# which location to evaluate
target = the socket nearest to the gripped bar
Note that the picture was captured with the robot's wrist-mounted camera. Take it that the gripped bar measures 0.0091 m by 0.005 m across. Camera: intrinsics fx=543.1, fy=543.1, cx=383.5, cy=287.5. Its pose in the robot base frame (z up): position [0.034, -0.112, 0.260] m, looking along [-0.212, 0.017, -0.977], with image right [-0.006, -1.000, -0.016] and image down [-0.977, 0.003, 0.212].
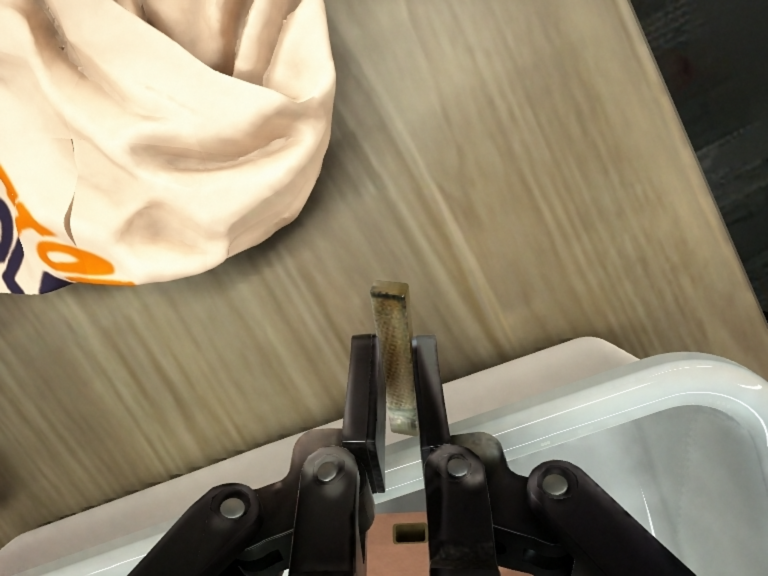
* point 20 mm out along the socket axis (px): [407, 500]

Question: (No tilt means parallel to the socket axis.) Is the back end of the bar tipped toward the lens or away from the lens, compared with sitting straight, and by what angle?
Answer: Toward the lens, 8.0°

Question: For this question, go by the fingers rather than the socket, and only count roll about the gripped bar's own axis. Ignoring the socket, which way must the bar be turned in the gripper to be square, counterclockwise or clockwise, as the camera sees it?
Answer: It must be turned counterclockwise in the gripper.

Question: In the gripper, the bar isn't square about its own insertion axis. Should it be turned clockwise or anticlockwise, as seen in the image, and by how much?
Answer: anticlockwise, 14.4°

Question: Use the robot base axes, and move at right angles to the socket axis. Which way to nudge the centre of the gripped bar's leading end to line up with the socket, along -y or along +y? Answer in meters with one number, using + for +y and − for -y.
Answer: 0.0019

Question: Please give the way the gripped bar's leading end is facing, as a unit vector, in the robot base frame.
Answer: [-0.87, -0.08, -0.48]

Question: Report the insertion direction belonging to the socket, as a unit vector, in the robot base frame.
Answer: [-0.93, -0.07, -0.36]
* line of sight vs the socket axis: 32.4 degrees
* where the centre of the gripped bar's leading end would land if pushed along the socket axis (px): [415, 538]

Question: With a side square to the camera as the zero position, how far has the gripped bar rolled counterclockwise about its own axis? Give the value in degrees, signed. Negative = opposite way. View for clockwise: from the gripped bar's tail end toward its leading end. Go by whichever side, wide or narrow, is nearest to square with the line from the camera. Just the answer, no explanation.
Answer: -19.0
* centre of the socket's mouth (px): [410, 533]

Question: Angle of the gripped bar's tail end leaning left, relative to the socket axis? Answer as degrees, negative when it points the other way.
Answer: 1.3
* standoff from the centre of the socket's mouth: 0.0601 m

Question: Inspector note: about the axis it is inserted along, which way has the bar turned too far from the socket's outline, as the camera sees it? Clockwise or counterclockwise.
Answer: clockwise

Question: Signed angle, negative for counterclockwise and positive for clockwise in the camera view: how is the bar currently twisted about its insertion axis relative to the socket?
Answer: 15.4°

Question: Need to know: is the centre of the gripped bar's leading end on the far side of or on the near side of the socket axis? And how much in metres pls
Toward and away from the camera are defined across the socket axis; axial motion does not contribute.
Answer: near side, 0.0024 m

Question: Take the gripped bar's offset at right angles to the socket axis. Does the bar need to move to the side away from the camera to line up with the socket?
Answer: Yes
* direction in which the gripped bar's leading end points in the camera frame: [0.10, 0.75, 0.66]
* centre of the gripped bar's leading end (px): [406, 428]
